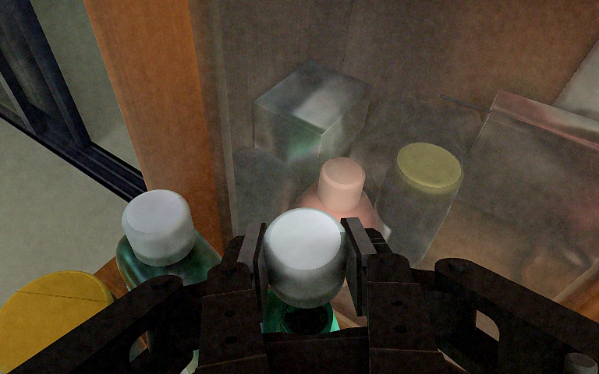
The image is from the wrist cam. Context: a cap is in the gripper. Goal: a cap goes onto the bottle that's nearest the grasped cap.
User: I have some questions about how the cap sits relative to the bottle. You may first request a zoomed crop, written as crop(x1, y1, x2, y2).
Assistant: crop(240, 184, 430, 374)
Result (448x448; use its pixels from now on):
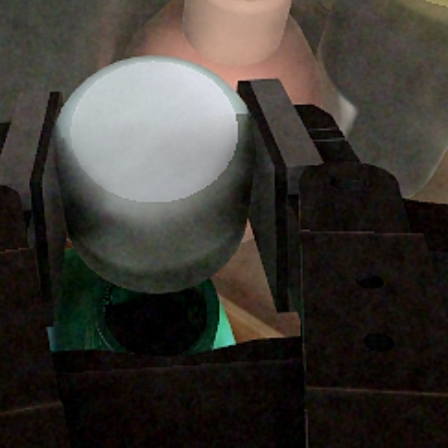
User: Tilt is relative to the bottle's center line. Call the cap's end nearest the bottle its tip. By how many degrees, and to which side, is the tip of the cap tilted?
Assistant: 5° to the right
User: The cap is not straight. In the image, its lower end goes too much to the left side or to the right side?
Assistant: right
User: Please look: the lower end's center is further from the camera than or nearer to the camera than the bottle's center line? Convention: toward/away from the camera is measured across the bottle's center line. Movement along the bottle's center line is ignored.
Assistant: Further
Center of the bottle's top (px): [155, 306]
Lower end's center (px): [156, 205]
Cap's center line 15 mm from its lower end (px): [154, 159]
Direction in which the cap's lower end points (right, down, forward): [0.03, 0.65, 0.76]
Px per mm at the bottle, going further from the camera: 5.6
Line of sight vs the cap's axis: 28°
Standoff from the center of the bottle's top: 0.0125 m
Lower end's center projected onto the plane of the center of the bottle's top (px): [150, 241]
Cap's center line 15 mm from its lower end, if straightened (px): [163, 157]
